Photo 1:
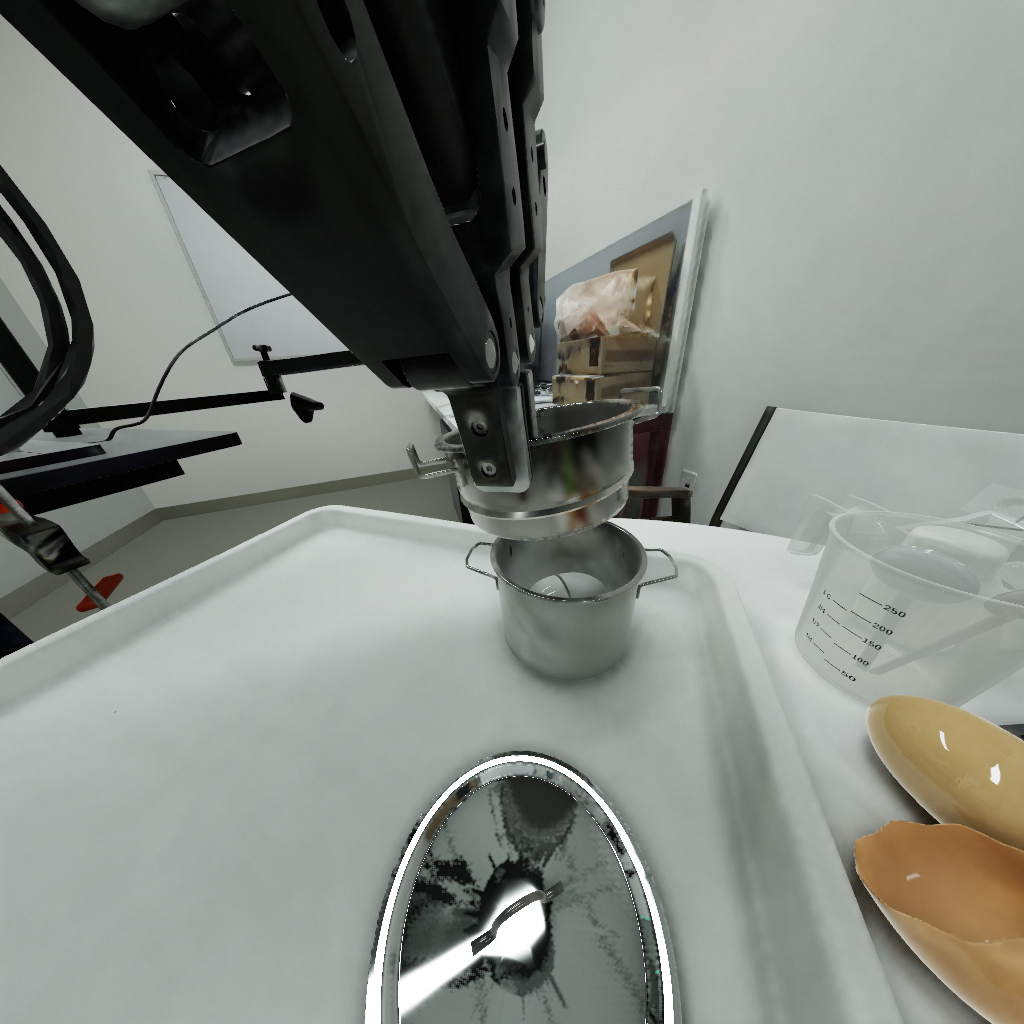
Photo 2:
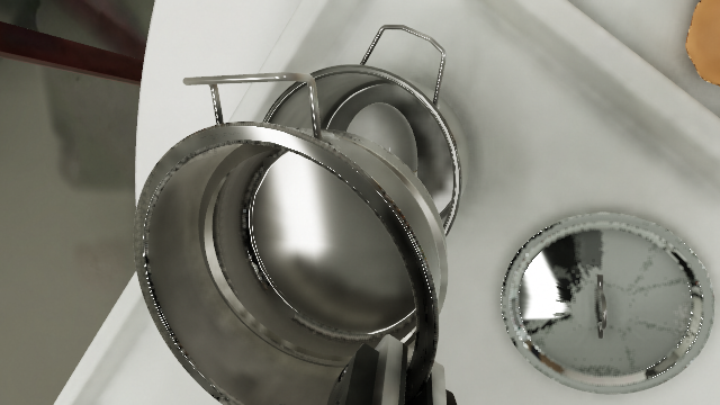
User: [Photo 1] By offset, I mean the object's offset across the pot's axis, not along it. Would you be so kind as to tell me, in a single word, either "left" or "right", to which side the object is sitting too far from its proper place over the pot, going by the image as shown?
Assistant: left
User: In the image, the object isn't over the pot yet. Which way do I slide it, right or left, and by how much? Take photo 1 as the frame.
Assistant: Right, 10.8 mm
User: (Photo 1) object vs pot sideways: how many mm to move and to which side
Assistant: 10.8 mm, right
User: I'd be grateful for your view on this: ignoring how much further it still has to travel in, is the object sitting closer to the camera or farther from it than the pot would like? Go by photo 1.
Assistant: closer
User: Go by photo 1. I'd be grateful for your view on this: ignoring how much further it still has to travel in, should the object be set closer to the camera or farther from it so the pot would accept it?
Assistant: farther
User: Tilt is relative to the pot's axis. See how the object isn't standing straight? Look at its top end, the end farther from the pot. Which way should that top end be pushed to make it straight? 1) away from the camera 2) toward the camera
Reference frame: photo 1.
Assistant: 2
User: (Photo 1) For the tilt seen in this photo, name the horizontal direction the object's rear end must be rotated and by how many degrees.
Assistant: Right, 7°
